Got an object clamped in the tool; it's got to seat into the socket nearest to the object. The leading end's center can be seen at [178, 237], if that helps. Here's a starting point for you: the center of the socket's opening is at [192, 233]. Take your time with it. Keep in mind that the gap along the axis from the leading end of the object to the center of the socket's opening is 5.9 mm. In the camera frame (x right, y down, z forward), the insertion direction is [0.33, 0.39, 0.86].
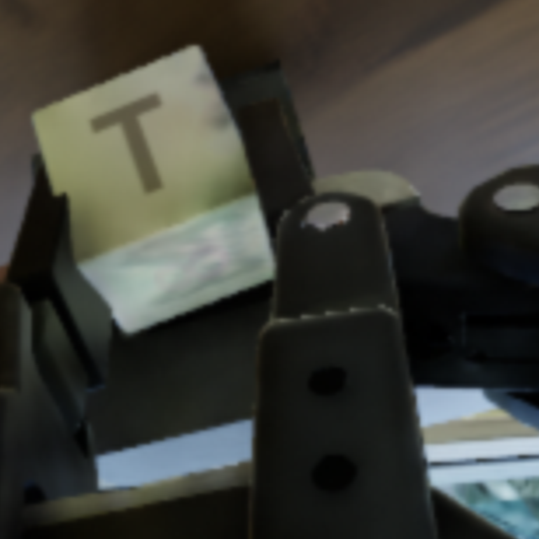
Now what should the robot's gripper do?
Swing the object's tail end 5° to the left, pivoting on its leading end. Turn it 8° clockwise, as seen from its tail end. Move the object 3.4 mm toward the top of the picture. Then push it straight in.
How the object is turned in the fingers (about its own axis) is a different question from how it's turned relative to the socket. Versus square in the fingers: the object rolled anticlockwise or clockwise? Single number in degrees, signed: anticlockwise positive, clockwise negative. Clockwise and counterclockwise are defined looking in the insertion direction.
9
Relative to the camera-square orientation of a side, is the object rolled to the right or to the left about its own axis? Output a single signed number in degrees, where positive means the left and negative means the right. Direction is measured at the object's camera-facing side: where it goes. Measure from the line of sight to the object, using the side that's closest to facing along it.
4
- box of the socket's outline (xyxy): [98, 131, 302, 340]
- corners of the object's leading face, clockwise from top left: [85, 202], [226, 145], [284, 276], [126, 337]
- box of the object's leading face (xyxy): [85, 145, 284, 337]
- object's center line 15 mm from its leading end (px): [159, 197]
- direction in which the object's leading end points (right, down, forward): [0.25, 0.43, 0.87]
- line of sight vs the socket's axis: 30°
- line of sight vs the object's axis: 30°
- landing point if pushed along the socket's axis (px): [187, 249]
